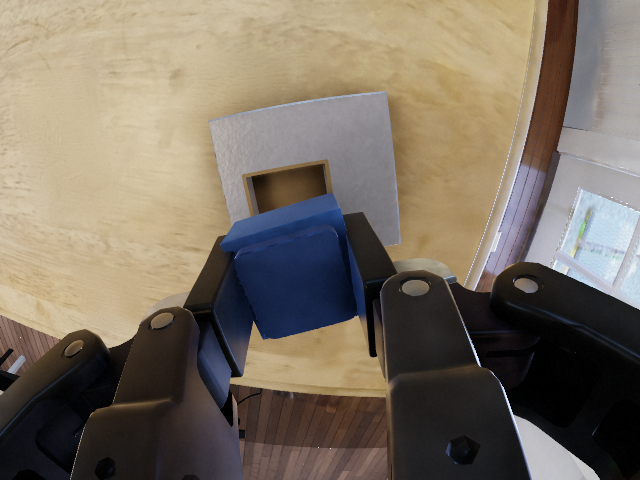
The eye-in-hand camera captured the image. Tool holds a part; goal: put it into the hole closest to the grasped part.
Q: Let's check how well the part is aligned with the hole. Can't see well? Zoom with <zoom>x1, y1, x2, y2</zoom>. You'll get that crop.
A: <zoom>210, 140, 420, 350</zoom>
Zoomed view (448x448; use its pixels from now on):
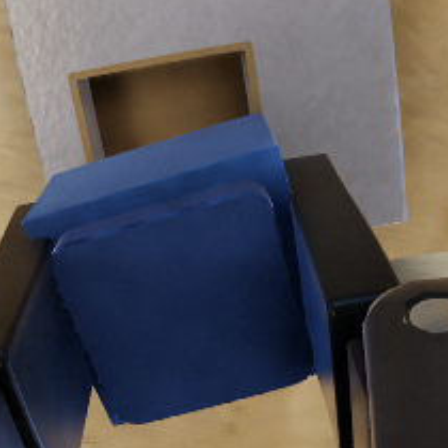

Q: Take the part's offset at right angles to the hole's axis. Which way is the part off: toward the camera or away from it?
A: Away from the camera, 4 mm.

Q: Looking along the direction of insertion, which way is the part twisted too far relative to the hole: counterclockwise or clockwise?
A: counterclockwise

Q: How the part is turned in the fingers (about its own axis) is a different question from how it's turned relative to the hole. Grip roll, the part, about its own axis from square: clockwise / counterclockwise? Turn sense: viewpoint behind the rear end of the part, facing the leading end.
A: Counterclockwise
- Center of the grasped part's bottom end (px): (187, 241)
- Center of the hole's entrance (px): (174, 145)
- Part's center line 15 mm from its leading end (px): (186, 286)
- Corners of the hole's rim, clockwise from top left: (76, 79), (244, 49), (268, 207), (111, 234)
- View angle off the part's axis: 23°
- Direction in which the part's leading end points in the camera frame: [-0.06, -0.35, 0.94]
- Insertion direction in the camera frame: [-0.08, -0.36, 0.93]
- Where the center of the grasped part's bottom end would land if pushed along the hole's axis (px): (185, 165)
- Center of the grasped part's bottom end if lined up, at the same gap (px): (173, 215)
